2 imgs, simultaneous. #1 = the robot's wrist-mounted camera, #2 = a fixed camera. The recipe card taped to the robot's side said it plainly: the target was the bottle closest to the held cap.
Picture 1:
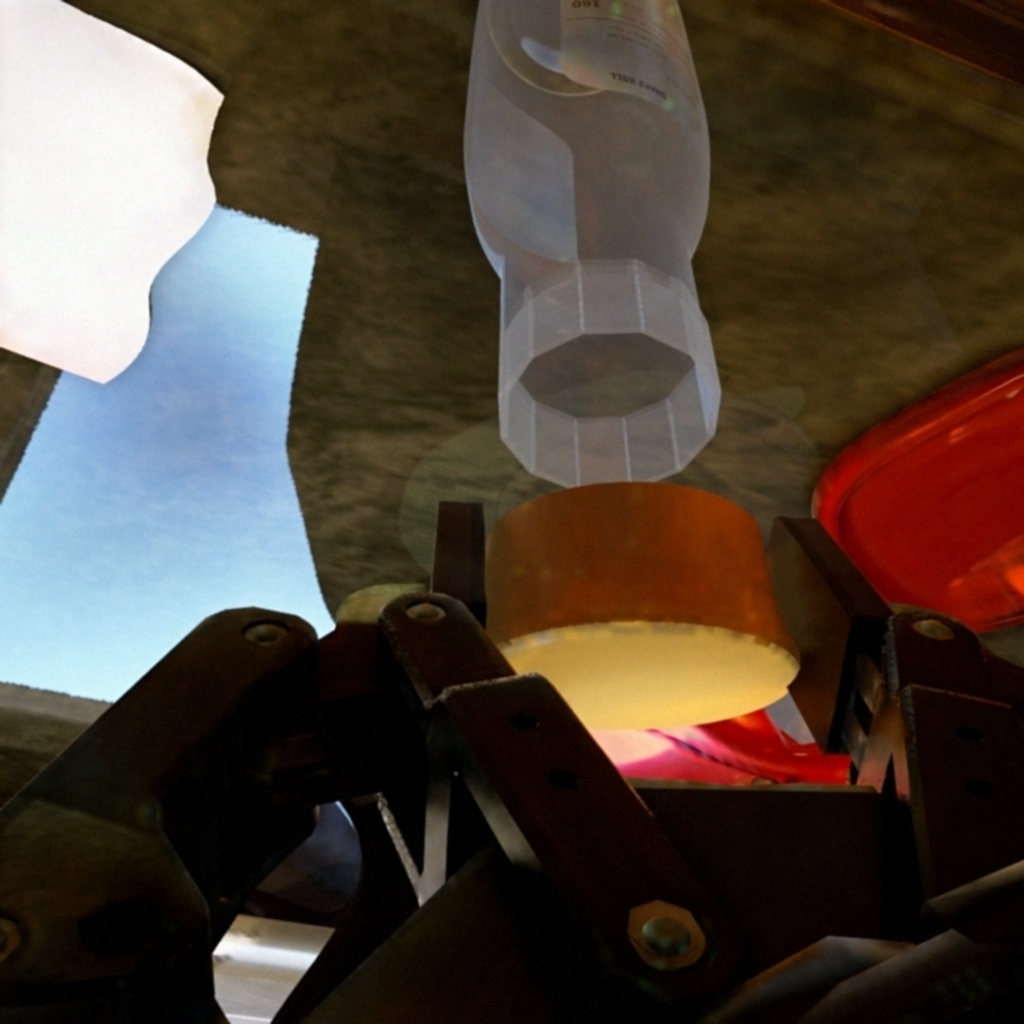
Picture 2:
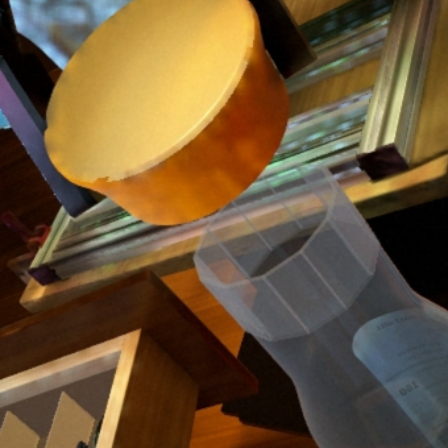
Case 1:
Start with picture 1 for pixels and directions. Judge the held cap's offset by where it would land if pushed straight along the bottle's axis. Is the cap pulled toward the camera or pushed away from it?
pushed

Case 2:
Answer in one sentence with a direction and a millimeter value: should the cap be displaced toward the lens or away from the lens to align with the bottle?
It should be displaced 3.5 mm toward the lens.

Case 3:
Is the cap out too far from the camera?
Yes

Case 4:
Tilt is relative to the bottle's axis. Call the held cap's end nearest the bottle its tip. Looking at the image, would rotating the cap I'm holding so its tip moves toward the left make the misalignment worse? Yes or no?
No

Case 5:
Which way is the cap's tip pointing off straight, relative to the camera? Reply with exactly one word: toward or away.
toward

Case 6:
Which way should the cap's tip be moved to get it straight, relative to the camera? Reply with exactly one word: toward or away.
away

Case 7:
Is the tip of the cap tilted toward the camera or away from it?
toward
